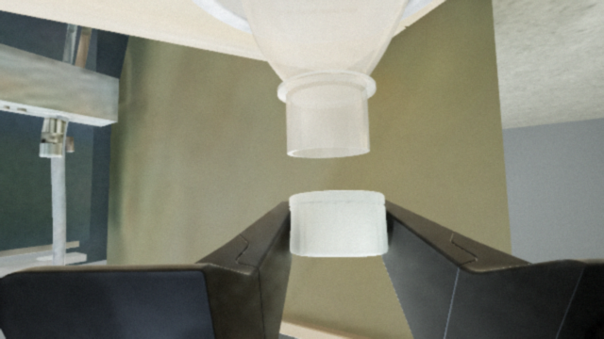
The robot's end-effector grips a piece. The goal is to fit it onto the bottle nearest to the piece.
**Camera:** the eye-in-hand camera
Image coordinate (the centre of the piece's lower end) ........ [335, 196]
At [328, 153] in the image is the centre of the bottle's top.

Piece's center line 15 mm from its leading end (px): [337, 240]
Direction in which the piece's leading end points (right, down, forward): [-0.01, -0.98, 0.21]
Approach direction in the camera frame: [-0.02, -1.00, 0.08]
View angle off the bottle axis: 82°
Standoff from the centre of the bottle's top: 13.4 mm
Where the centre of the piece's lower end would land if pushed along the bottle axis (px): [334, 158]

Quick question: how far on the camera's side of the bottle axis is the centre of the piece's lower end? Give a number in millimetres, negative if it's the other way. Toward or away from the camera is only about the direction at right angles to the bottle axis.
-14.1

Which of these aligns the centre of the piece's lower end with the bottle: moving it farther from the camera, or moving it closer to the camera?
Closer

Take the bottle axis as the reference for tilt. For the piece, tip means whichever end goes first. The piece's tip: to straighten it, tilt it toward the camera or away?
Toward, by 8°.
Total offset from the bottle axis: 14.3 mm
